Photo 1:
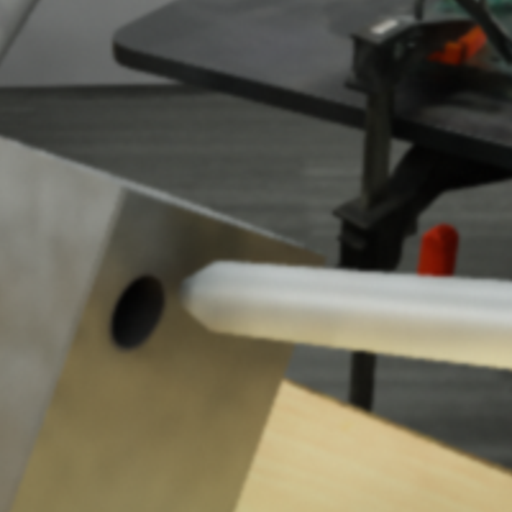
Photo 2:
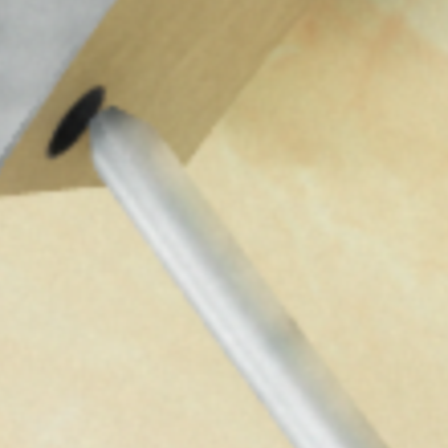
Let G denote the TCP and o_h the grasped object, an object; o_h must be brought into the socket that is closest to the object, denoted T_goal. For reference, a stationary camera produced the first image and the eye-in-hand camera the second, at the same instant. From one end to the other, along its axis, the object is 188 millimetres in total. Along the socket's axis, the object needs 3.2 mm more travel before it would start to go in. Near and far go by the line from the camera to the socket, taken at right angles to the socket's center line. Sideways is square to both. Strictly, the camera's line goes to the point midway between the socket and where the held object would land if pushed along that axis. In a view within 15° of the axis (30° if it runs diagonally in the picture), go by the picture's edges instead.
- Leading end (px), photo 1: (190, 293)
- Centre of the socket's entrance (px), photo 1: (138, 311)
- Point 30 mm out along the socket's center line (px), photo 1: (421, 439)
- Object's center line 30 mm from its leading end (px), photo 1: (454, 319)
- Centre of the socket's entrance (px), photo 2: (75, 122)
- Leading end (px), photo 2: (103, 117)
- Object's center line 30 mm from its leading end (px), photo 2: (272, 364)
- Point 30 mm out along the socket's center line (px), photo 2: (320, 293)
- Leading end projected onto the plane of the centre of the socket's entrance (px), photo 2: (77, 100)
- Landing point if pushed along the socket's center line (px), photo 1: (164, 282)
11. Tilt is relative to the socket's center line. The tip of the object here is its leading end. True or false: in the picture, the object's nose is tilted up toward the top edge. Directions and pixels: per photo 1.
False
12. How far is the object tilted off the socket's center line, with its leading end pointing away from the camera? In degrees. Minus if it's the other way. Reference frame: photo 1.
+17
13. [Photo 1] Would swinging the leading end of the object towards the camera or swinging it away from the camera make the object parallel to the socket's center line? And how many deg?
Towards, 17°
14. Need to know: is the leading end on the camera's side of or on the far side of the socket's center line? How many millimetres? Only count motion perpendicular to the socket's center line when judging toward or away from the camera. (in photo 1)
Far side, 2.0 mm
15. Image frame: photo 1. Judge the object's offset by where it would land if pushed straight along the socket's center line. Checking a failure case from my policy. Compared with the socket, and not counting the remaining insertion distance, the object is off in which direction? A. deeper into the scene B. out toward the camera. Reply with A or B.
A
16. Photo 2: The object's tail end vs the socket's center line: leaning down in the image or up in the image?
Down
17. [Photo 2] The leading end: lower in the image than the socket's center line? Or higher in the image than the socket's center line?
Higher
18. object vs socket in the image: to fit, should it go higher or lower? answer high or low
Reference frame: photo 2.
low
